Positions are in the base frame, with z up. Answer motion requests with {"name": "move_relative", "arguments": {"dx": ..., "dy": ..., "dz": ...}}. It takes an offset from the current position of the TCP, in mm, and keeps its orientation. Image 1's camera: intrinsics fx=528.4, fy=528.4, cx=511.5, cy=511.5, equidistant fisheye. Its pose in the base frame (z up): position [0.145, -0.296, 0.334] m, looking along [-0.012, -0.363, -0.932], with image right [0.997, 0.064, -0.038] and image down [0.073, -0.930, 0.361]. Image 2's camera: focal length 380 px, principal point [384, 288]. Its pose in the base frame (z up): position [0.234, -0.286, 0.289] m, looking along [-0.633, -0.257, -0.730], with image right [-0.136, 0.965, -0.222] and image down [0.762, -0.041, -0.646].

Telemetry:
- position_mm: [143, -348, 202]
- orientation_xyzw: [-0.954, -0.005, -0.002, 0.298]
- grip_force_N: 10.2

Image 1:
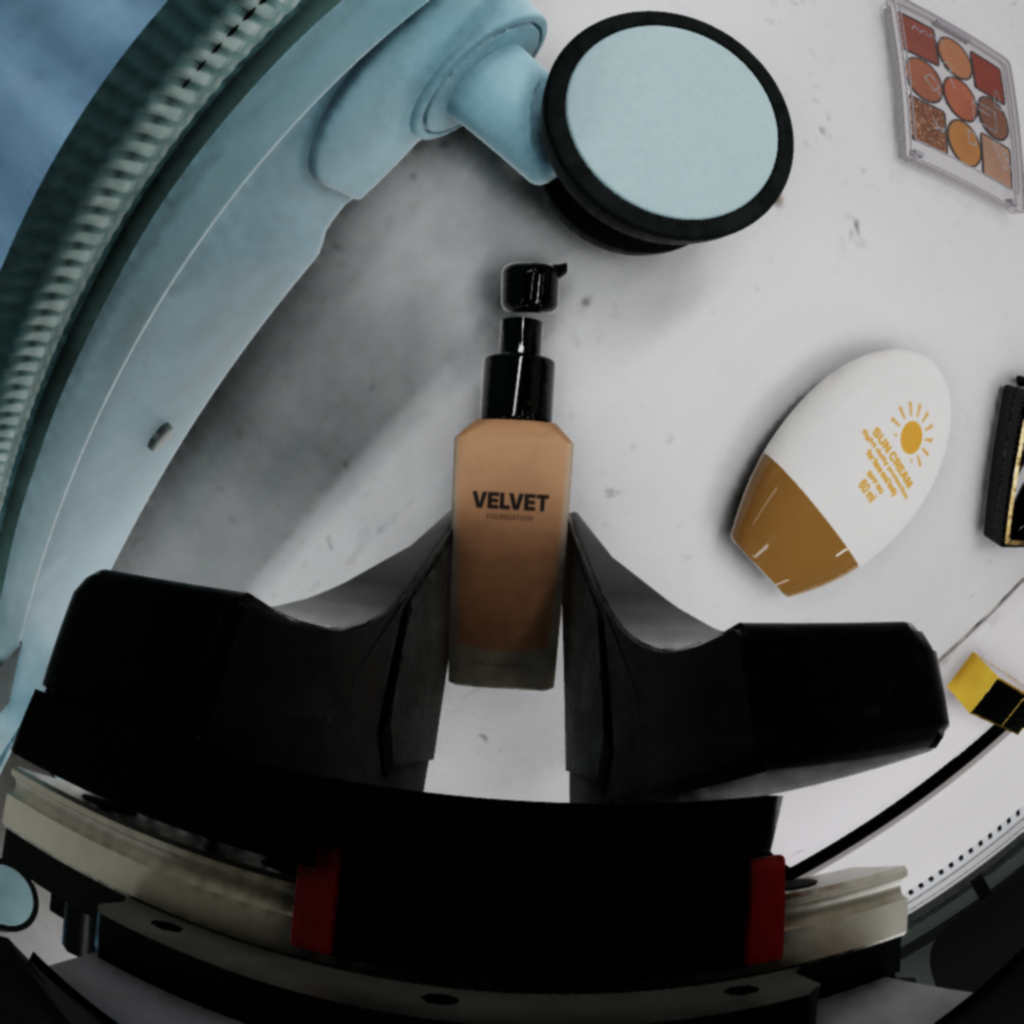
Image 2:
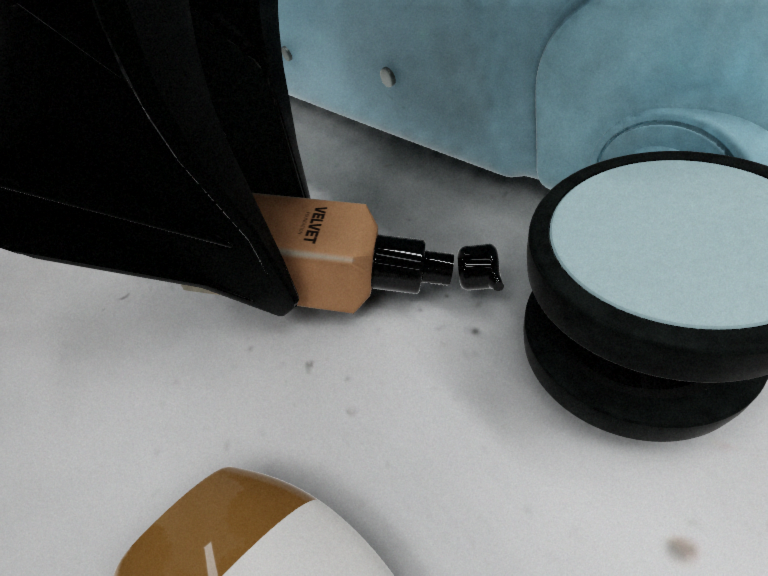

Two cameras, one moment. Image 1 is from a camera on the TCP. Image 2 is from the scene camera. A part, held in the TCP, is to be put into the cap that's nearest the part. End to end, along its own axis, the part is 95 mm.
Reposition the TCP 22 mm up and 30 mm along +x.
{"name": "move_relative", "arguments": {"dx": 30, "dy": 0, "dz": 22}}
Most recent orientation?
[-0.954, -0.005, -0.002, 0.298]
